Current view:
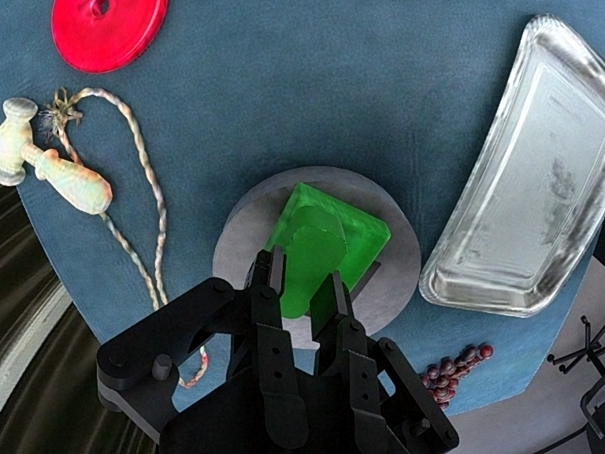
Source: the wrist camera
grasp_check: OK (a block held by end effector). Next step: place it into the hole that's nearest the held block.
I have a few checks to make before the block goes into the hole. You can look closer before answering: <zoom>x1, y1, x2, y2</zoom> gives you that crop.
<zoom>120, 50, 490, 420</zoom>
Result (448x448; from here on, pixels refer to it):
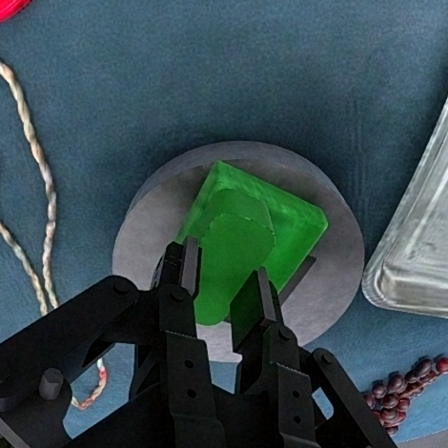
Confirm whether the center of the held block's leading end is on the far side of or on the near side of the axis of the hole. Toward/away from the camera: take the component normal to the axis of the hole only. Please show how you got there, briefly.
Leading end at (242,233), hole at (240,281)
Gap along the axis ≈ 1.9 mm
Pushed straight in, it lands at (241,231)
Its miss has a component of 50.0 px to the near side
Scale that way ≈ 1.41 px/mm
Offset = 50.0 / 1.41 = 35.5 mm
So: near side
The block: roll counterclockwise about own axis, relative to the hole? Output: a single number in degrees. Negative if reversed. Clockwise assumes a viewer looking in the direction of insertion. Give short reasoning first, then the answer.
Across its leading end, its midline runs from (189,210) to (290,253)
Matched to the hole, that would run from (189,210) to (290,253)
So it's rolled about 0°
So: 0
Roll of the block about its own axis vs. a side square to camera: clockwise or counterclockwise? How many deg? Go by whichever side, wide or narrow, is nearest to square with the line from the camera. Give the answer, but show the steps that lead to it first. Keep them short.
Across its leading end, its midline runs from (189,210) to (290,253)
Square to the camera, that would run from (185,239) to (299,226)
So it's rolled about 34° clockwise
So: 34 deg clockwise
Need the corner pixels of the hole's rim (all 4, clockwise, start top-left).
(215,215), (317,258), (259,333), (167,301)
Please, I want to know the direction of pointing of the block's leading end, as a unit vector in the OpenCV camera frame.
[-0.01, -0.48, 0.88]
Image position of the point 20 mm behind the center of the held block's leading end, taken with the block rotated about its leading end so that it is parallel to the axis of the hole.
(244,254)
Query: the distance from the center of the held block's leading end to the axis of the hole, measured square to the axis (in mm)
35.6
